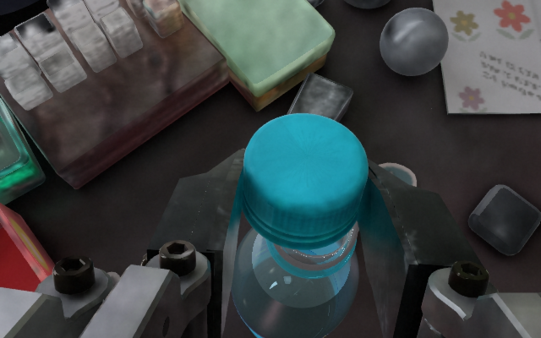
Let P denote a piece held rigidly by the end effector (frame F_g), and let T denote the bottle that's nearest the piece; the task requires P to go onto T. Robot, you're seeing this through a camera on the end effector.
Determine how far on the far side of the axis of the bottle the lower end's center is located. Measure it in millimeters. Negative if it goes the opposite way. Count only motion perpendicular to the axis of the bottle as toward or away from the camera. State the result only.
1
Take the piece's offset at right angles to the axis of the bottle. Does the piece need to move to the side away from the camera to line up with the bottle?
No
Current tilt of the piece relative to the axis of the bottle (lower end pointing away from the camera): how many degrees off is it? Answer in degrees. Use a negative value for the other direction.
-14
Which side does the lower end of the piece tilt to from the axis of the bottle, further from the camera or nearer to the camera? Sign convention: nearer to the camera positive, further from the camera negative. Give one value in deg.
14
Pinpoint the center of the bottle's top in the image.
[315, 219]
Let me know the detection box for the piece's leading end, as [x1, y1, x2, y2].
[239, 147, 360, 251]
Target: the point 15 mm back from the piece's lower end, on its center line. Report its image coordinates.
[306, 162]
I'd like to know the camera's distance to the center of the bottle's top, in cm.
13.8 cm
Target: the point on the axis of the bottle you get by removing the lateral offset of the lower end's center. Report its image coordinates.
[320, 206]
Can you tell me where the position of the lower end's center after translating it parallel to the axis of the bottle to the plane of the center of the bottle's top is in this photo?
[297, 209]
